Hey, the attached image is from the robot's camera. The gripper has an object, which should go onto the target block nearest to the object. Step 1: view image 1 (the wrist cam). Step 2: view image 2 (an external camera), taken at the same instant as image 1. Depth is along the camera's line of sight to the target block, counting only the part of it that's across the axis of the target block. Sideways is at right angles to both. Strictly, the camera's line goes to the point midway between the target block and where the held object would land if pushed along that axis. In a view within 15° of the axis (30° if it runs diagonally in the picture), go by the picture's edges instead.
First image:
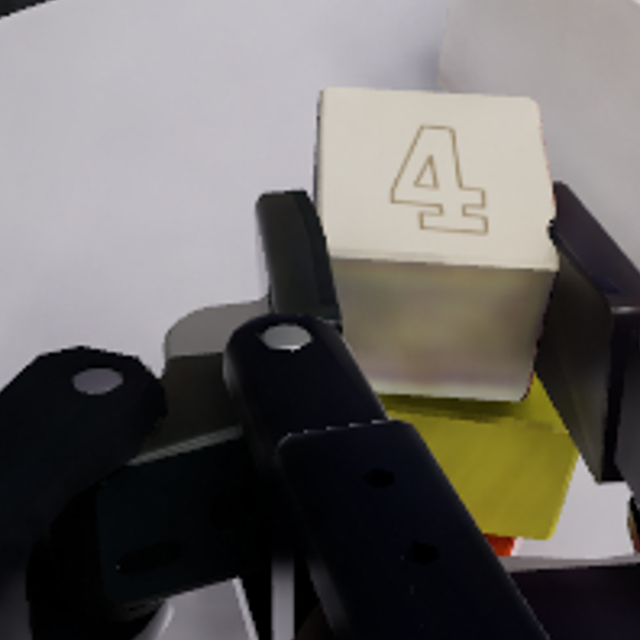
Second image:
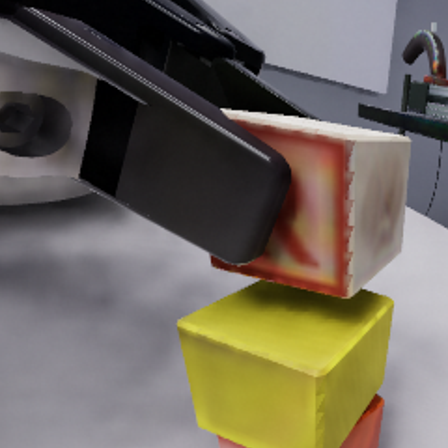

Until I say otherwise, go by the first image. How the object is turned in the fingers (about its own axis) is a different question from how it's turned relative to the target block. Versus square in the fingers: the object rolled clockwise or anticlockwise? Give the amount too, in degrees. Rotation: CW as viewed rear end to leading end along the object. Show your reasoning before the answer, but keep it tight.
Across its leading end, its midline runs from (307, 302) to (516, 313)
Square in the fingers, that would run from (308, 312) to (514, 303)
So it's rolled about 7° clockwise
Answer: Clockwise, 7 degrees
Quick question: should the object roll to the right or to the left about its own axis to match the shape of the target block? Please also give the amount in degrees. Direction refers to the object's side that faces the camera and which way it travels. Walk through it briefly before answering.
Across its leading end, its midline runs from (307, 302) to (516, 313)
Matched to the target block, that would run from (308, 295) to (517, 320)
So it's rolled about 4° to the right
Answer: Left, 4 degrees
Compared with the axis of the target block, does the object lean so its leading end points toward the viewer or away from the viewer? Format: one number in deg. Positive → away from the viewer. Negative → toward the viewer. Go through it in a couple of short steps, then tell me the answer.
If it were straight, the object would be seen about 41° from end-on
It's seen about 38° from end-on
Its rear end leans 41 - 38 = 3° toward the viewer, so its leading end points away from the viewer
Answer: +3
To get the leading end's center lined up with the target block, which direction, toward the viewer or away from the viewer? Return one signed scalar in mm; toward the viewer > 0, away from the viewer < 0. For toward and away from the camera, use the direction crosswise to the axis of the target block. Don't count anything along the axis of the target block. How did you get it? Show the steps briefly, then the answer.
The first image: leading end at (411, 307), target block at (476, 331)
The second image: leading end at (320, 259), target block at (302, 307)
Let g be the gap along the axis, d the offset away from the first image's camera, and s the offset to the right in the first image
s ≈ -9.6 mm
In the first image it looks 0.9 mm out along the axis: 0.65 g + 0.76 d + 0.03 s = 0.9
In the second image it looks 10.7 mm out along the axis: 0.84 g - 0.38 d - 0.38 s = 10.7
Solving: g = 6.6 mm, d = -4.1 mm
Answer: -4.1
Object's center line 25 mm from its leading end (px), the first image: (431, 187)
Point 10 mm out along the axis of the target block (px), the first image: (486, 285)
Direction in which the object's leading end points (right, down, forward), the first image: [-0.01, 0.76, 0.65]
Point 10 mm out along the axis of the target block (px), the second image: (301, 264)
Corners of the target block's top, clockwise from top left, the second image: (168, 319), (289, 263), (398, 297), (322, 376)
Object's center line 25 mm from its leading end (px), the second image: (317, 143)
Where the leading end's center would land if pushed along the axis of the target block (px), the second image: (320, 284)
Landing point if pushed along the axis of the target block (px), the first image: (407, 337)
